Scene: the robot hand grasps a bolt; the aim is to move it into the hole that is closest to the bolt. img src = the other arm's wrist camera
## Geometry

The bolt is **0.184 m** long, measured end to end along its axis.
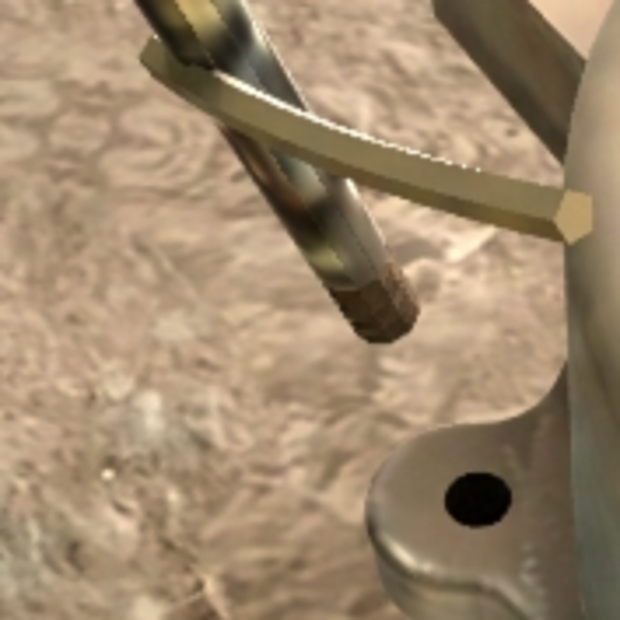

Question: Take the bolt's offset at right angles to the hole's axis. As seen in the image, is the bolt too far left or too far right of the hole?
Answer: Too far left
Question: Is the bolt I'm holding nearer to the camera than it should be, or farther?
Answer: It's nearer than it should be.
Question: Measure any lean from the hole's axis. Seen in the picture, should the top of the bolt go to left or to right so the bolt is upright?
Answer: right
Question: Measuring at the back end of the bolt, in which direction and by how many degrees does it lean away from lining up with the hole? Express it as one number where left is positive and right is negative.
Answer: +12°
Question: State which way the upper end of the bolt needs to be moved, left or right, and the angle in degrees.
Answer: Right, 12 degrees
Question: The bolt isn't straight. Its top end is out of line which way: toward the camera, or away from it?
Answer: toward
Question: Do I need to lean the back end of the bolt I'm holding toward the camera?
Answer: No.
